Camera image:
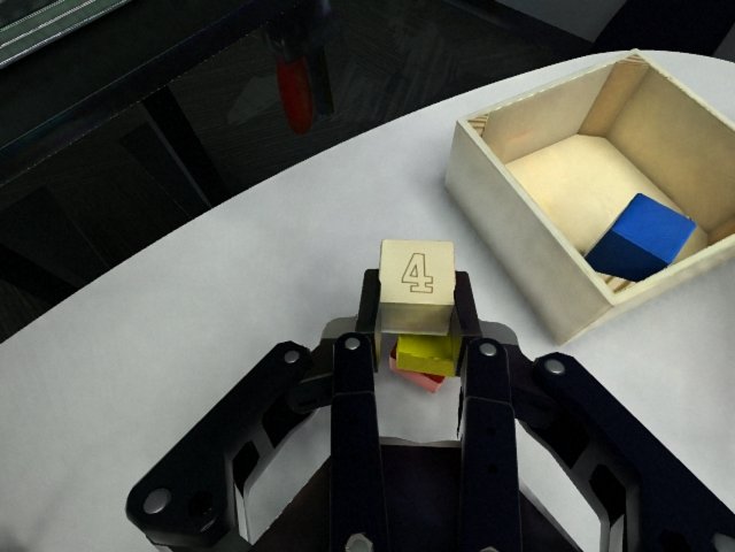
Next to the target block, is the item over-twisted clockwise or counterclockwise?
counterclockwise
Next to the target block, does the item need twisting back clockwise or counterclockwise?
clockwise
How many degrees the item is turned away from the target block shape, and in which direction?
6° counterclockwise
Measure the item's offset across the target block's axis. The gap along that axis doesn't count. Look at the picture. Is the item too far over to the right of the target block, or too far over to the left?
left
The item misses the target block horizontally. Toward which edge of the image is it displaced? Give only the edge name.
left
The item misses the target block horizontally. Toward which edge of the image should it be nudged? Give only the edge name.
right
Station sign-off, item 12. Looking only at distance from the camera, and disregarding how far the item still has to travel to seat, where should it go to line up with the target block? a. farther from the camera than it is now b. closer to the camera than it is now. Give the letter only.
b
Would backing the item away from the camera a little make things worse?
Yes
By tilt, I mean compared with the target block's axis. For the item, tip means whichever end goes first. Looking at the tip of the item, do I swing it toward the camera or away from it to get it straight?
Away
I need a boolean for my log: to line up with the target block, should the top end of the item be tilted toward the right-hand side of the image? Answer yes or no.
yes
